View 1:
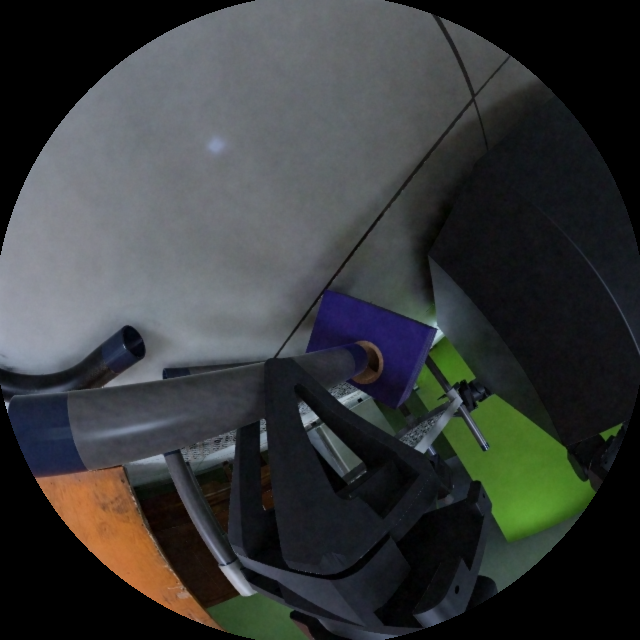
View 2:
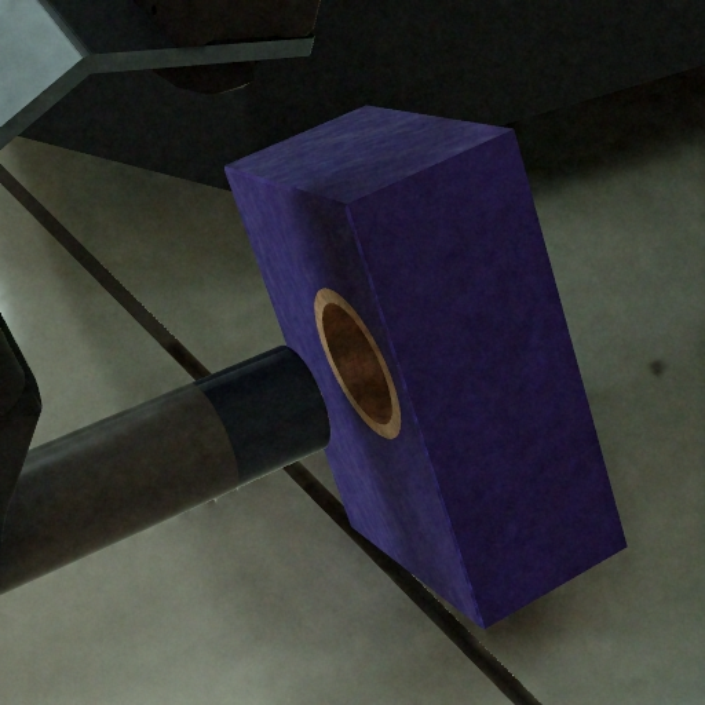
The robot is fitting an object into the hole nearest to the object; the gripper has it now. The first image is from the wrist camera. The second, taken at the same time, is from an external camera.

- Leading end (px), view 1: (354, 358)
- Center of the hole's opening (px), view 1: (363, 362)
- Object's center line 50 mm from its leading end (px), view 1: (314, 373)
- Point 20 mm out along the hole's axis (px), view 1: (350, 365)
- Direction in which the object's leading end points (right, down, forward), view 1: [0.58, -0.02, 0.82]
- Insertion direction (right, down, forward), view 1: [0.62, 0.04, 0.79]
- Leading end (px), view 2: (303, 396)
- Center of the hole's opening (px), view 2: (356, 364)
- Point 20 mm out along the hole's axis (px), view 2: (274, 404)
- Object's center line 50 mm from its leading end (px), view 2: (87, 490)
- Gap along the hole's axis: 0.013 m
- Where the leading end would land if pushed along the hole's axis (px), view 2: (353, 371)
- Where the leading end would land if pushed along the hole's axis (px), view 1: (361, 357)

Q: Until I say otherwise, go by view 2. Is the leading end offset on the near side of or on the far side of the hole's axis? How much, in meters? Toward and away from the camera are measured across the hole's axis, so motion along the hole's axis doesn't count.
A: Far side, 0.004 m

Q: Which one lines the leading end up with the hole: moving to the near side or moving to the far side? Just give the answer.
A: Near side

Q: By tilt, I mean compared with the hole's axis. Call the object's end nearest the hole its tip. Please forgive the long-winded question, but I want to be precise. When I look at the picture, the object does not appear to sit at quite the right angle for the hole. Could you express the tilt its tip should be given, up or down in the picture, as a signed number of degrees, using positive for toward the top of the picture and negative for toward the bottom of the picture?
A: +3°

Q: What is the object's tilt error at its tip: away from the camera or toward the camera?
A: The tip is off by 4° away from the camera.

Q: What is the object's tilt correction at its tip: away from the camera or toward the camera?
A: The tip needs 4° toward the camera.

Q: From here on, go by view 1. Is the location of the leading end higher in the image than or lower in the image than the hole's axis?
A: Higher

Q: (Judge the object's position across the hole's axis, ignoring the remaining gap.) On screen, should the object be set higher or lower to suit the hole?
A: lower
